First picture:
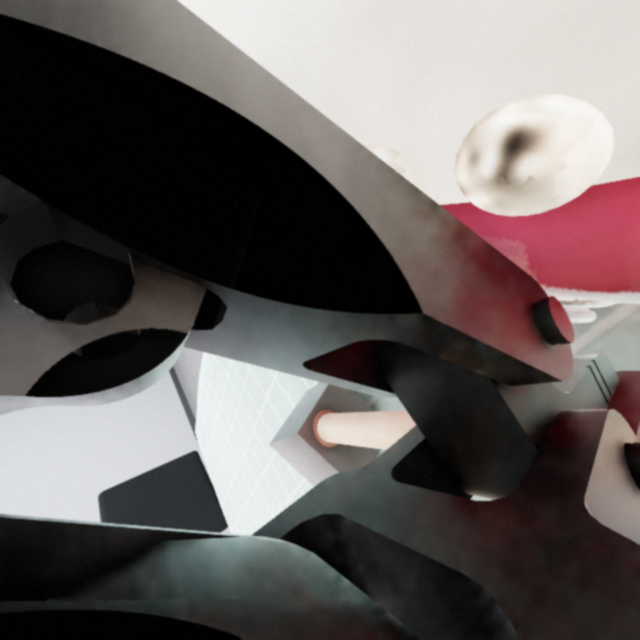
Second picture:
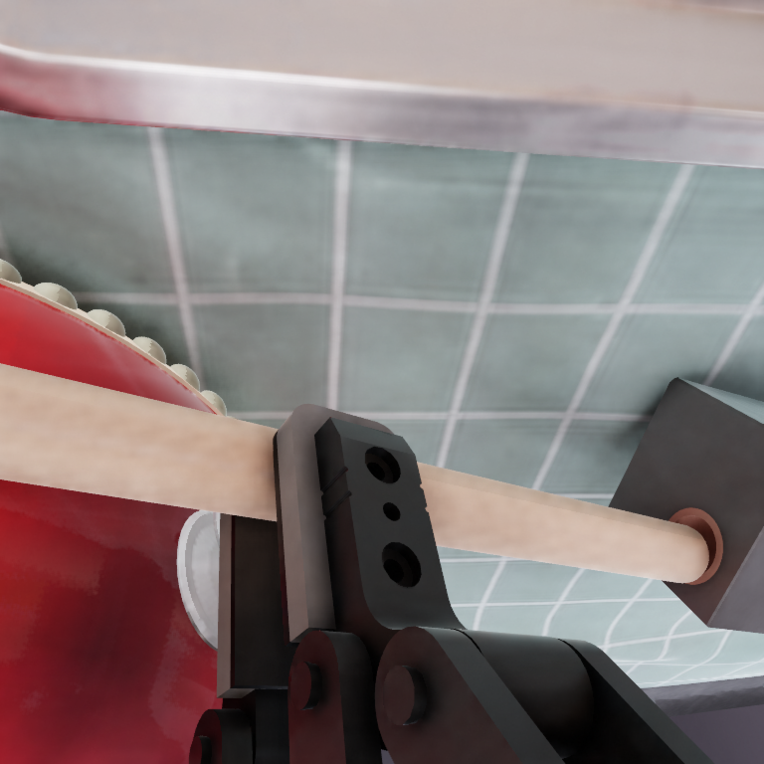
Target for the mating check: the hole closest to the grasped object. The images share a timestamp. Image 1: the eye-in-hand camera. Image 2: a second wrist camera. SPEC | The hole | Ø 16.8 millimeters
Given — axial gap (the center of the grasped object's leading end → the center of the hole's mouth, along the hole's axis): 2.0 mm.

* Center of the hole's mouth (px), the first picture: [328, 427]
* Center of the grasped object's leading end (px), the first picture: [326, 427]
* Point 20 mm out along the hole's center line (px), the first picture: [348, 420]
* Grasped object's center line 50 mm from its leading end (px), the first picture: [386, 429]
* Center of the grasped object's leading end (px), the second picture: [686, 554]
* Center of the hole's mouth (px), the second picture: [690, 545]
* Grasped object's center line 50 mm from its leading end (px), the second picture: [565, 530]
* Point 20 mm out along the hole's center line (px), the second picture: [634, 535]
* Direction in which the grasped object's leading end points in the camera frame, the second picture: [0.82, 0.25, 0.52]
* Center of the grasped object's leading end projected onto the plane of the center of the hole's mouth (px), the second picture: [691, 555]
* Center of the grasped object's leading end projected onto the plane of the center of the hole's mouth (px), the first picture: [324, 428]

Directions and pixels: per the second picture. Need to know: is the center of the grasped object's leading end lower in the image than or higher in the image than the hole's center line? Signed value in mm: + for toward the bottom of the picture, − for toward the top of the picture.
2.6

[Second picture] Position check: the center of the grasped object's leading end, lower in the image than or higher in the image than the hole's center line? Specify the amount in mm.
Lower, 2.6 mm

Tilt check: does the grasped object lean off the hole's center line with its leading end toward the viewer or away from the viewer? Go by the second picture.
Away

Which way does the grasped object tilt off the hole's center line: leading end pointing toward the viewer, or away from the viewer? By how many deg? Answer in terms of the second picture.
Away, 12°

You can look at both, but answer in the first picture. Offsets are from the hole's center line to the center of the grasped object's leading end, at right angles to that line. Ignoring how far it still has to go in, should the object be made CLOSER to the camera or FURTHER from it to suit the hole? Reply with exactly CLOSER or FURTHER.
FURTHER
